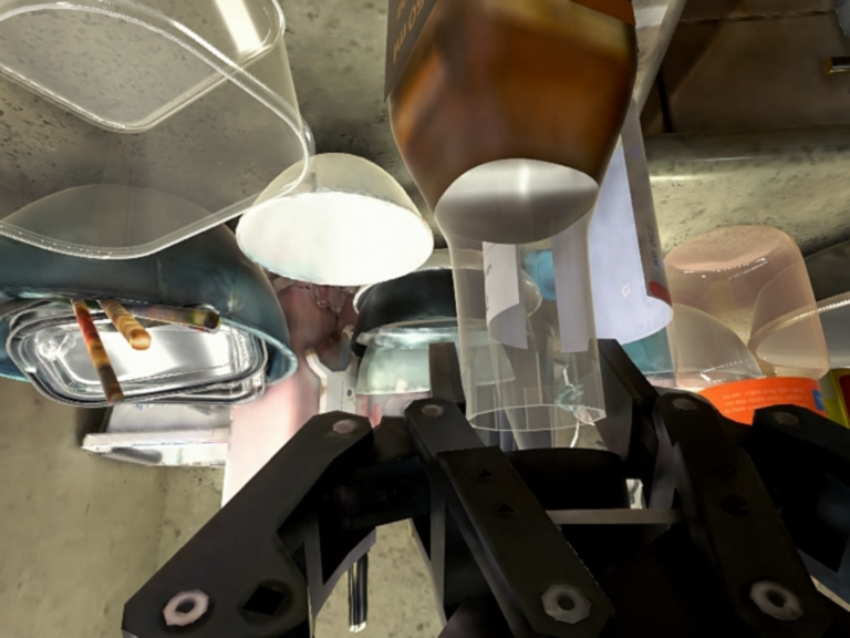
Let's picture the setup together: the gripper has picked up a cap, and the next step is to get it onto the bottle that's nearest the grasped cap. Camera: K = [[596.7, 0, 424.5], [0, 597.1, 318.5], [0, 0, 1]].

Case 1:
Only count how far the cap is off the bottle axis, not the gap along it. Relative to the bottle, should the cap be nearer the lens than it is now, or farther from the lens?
Nearer

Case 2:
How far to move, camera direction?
3.4 mm toward the camera.

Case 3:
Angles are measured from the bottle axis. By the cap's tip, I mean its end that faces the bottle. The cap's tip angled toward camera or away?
away

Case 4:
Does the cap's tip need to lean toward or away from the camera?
It needs to lean toward the camera.
